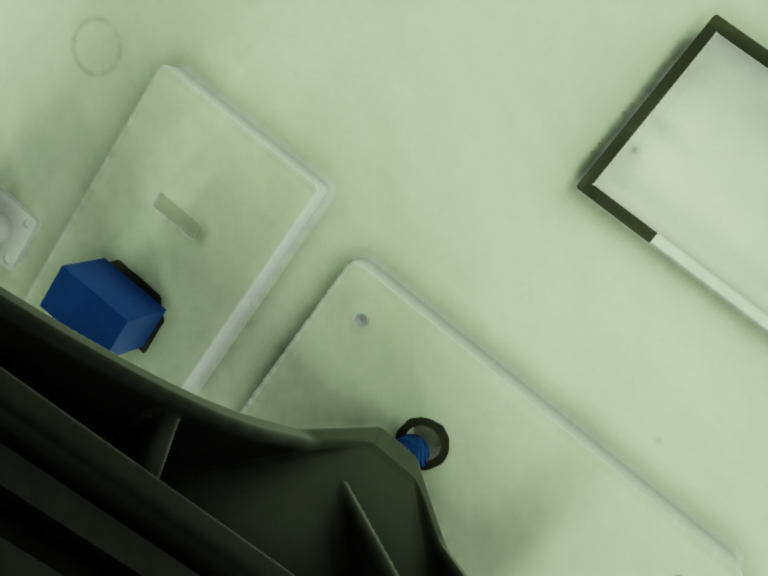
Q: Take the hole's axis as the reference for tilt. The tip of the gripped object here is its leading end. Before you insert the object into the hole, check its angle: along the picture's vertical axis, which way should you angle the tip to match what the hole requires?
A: Up
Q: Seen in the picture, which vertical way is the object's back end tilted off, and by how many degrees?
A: Up, 7.9°
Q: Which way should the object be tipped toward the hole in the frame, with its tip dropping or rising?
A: rising
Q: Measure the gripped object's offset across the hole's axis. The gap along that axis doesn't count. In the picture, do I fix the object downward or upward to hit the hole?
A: Fix it upward in the picture.
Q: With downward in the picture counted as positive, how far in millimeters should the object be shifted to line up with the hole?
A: -2 mm
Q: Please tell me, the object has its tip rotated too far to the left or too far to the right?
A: Too far to the right.
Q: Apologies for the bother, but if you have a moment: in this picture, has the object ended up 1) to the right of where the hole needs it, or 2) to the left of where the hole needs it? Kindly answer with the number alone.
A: 2
